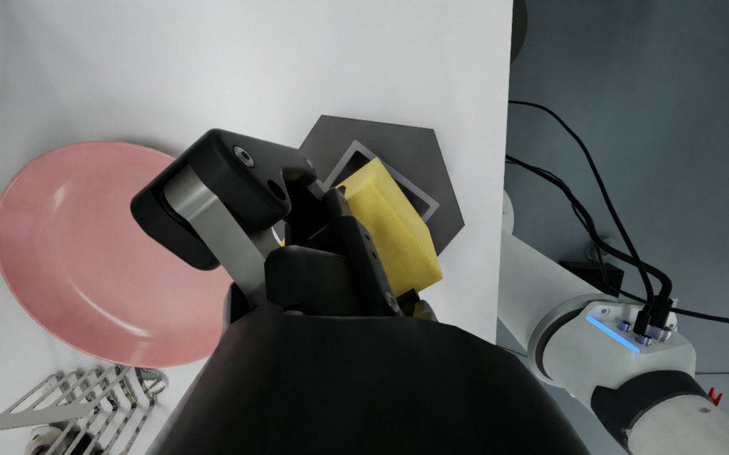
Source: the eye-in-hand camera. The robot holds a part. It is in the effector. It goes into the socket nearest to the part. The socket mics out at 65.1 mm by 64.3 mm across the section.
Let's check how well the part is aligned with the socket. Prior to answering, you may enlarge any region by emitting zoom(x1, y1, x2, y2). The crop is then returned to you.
zoom(240, 80, 460, 300)
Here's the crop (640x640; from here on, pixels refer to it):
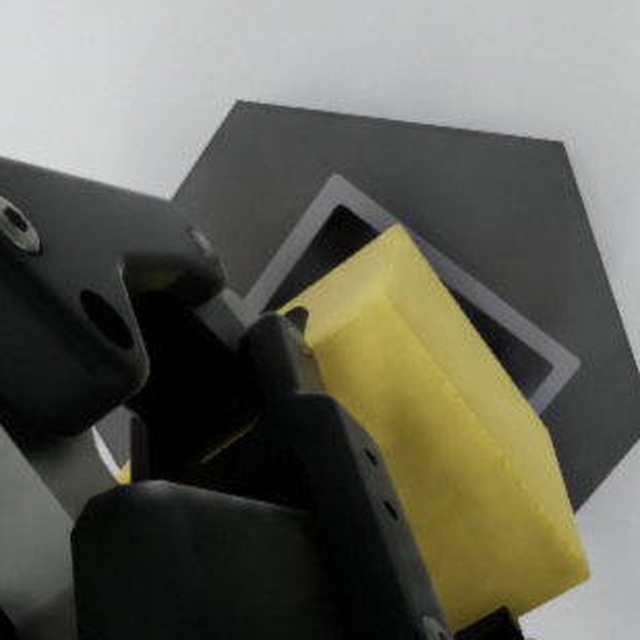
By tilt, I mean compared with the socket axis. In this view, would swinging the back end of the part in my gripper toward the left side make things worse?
Yes
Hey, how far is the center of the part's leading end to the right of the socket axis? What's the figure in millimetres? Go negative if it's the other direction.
0
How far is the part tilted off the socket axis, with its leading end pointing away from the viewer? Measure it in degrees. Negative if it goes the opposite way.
-1.9
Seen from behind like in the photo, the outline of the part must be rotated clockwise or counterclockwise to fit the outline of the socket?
counterclockwise
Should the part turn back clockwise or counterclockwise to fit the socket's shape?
counterclockwise
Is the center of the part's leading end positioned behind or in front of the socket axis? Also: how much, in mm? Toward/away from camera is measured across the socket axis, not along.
1 mm in front
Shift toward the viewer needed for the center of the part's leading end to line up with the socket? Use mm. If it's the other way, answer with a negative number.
-1
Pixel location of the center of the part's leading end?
(371, 402)
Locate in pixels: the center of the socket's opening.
(369, 395)
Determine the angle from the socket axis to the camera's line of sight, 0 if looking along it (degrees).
17.3
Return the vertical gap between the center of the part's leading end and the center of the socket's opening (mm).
8
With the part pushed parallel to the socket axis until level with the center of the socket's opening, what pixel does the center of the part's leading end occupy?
(368, 393)
